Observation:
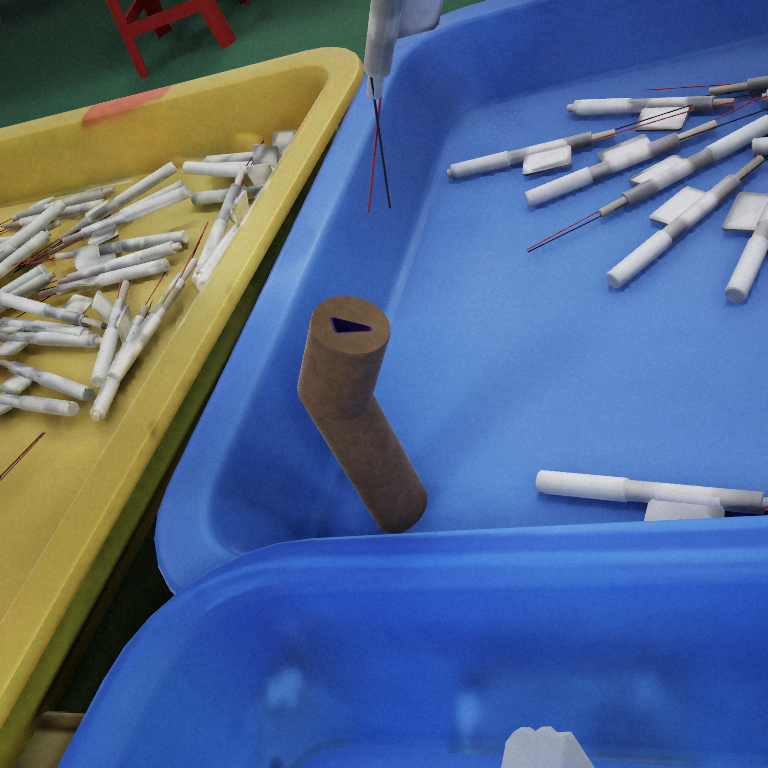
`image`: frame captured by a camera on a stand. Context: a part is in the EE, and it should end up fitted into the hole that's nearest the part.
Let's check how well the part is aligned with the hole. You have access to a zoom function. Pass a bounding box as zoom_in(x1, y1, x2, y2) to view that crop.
zoom_in(170, 0, 560, 390)
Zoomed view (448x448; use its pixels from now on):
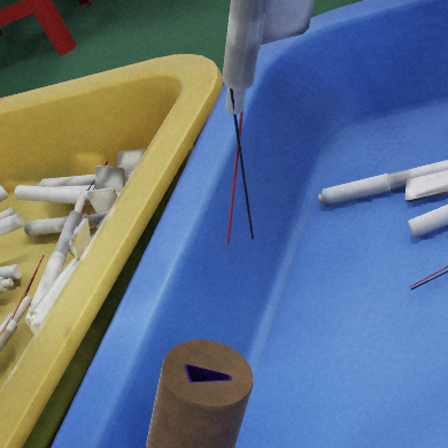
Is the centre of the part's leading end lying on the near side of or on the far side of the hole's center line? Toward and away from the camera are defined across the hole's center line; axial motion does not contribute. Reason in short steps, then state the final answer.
Leading end at [240, 241], hole at [208, 372]
Gap along the axis ≈ 26.7 mm
Pushed straight in, it lands at [210, 360]
Its miss has a component of 11.9 px to the far side
Scale that way ≈ 4.04 px/mm
Offset = 11.9 / 4.04 = 2.9 mm
Final answer: Far side
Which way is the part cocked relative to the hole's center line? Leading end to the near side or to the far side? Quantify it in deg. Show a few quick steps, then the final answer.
Leading end at [240, 241]
30 mm back along its center line: [262, 95]
If it were straight, that would be at [281, 71]
The difference has a component of 23.9 px to the near side
At about 3.9 px/mm, that's 23.9 / 3.9 = 6.1 mm
Its back end leans asin(6.1 / 30) = 12° that way, so its leading end points to the far side
Final answer: Far side, 12°
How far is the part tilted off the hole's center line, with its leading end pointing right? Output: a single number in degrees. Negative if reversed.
3
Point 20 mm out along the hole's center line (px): [229, 285]
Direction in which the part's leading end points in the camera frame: [-0.10, 0.50, 0.86]
